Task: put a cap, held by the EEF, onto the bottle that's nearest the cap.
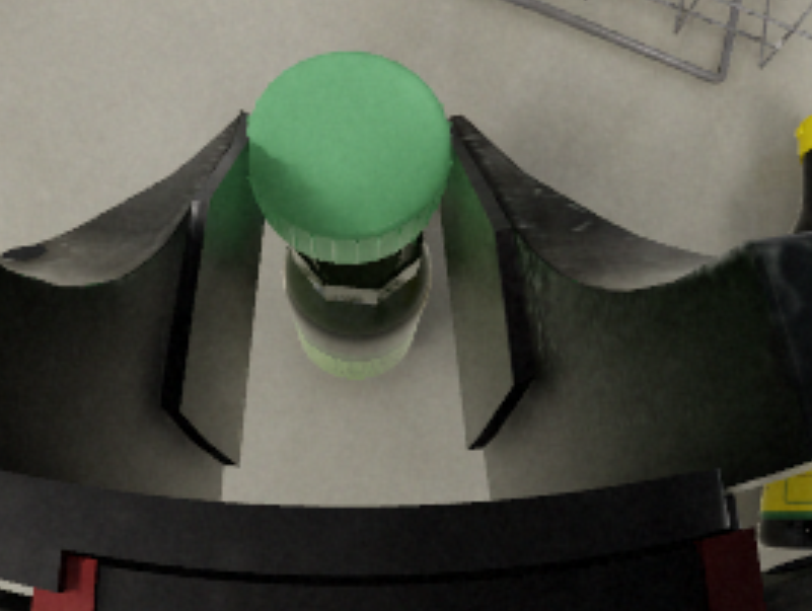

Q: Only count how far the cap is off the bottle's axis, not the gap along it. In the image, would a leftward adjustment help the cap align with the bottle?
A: No
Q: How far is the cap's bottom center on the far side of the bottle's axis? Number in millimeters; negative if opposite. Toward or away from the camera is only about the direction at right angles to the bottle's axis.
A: 2.0
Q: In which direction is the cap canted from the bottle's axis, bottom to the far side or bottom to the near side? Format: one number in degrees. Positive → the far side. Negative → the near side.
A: 2
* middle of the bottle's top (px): (358, 225)
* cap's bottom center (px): (348, 173)
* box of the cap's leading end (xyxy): [252, 89, 443, 265]
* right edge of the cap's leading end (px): (443, 174)
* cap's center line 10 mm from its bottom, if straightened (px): (347, 152)
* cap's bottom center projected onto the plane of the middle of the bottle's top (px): (348, 216)
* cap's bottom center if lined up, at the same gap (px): (359, 183)
